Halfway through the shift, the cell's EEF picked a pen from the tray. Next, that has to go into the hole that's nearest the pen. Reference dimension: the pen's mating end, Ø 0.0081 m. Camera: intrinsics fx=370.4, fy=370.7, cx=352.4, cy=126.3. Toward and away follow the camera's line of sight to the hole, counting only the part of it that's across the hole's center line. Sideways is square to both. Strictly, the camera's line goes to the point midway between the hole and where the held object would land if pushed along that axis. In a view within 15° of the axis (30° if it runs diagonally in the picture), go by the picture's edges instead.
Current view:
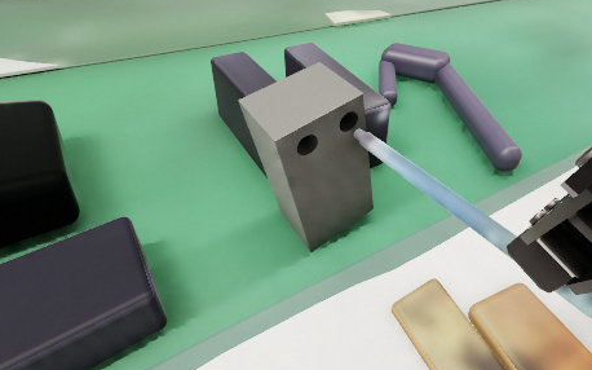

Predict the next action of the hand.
Swing the pen's back end 3 degrees down in the image and 5 degrees farther from the camera, pivoting on its leading end. Move the pen 1.7 mm up in the image and 7.0 mm closer to the camera. Then guide it straight in.
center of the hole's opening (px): [348, 121]
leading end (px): [357, 133]
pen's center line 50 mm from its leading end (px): [423, 181]
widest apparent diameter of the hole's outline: 23 px
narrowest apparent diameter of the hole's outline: 15 px
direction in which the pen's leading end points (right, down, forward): [-0.59, -0.42, 0.69]
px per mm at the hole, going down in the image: 1.9
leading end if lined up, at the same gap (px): [353, 125]
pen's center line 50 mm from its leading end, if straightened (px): [423, 188]
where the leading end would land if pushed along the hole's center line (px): [353, 129]
